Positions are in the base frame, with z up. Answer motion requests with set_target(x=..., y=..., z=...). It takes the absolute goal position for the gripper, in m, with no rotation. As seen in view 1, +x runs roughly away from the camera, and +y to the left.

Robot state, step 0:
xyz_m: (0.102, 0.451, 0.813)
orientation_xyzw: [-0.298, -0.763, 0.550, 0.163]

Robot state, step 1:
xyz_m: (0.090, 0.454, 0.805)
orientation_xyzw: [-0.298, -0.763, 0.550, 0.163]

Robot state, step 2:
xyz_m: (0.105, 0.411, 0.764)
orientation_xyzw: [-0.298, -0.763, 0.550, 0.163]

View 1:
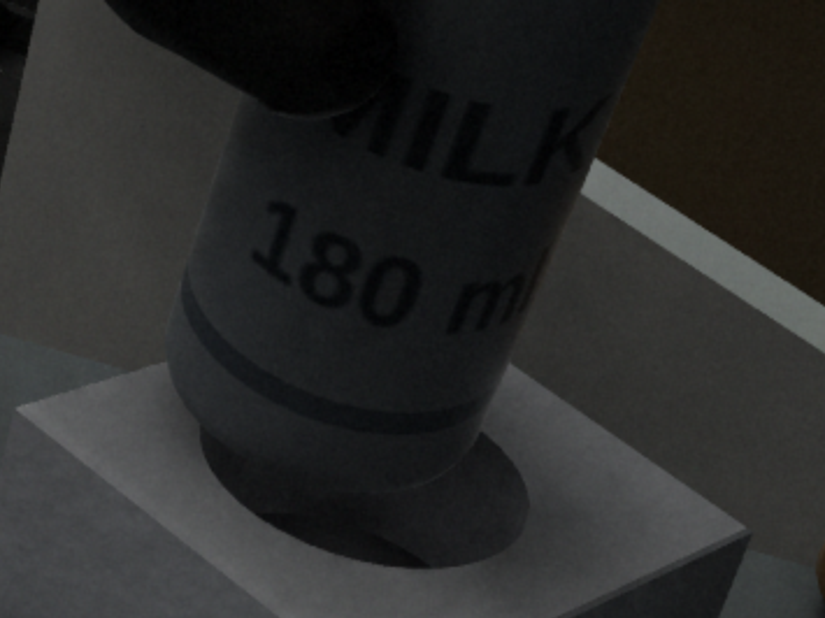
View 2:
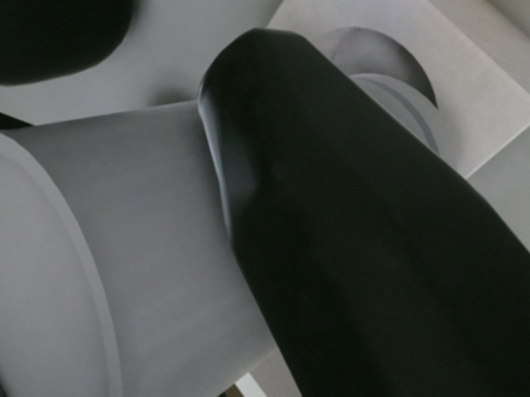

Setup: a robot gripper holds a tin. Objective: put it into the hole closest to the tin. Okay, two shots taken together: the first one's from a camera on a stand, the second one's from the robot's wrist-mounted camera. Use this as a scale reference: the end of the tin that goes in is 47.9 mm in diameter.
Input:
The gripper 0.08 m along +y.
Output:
set_target(x=0.105, y=0.491, z=0.764)

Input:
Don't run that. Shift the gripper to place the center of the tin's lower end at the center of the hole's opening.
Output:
set_target(x=0.093, y=0.403, z=0.760)

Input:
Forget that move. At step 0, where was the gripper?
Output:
(0.102, 0.451, 0.813)
